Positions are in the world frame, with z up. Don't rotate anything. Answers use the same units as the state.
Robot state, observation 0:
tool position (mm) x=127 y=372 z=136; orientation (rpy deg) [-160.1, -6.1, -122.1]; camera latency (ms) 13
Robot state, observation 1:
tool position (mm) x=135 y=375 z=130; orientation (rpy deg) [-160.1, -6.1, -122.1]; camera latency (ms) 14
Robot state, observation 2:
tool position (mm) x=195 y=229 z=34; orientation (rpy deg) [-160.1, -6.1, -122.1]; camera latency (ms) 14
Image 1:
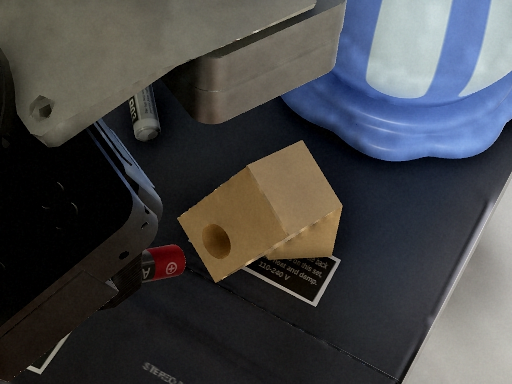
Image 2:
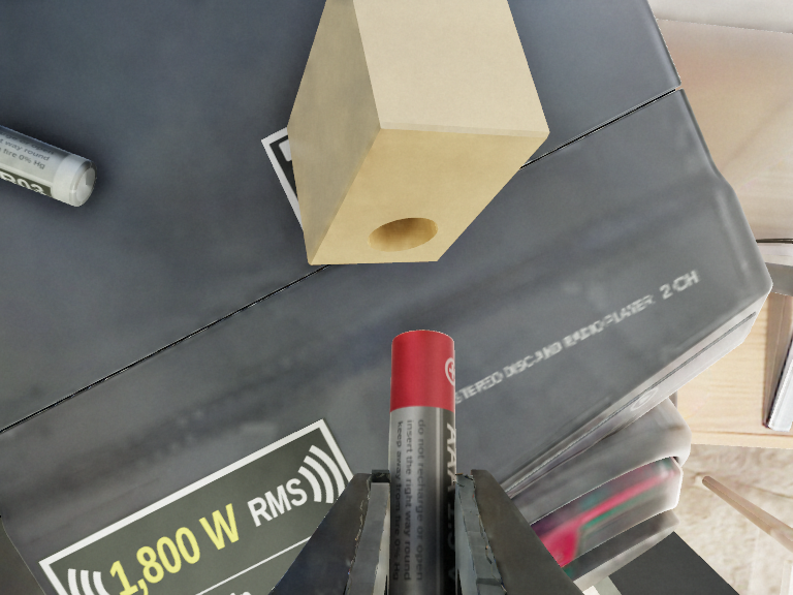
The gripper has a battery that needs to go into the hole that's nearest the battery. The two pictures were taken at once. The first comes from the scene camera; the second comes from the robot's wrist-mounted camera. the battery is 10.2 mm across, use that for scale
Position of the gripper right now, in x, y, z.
x=195 y=229 z=34
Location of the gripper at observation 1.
x=135 y=375 z=130
